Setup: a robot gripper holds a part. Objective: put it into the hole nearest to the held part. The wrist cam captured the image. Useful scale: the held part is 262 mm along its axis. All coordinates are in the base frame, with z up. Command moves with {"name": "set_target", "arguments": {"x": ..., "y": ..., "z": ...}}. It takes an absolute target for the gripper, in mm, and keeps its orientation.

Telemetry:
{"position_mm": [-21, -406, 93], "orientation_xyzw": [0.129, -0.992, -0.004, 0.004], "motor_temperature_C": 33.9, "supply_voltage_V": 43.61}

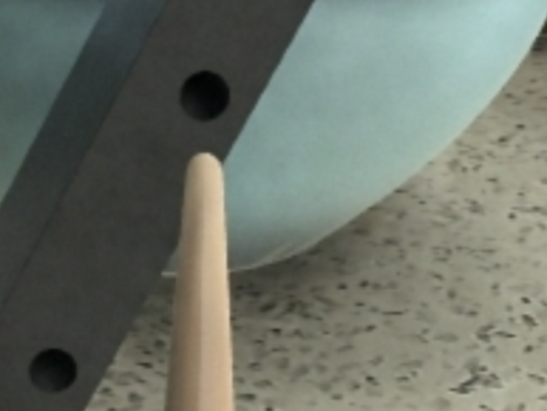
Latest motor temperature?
33.9 C
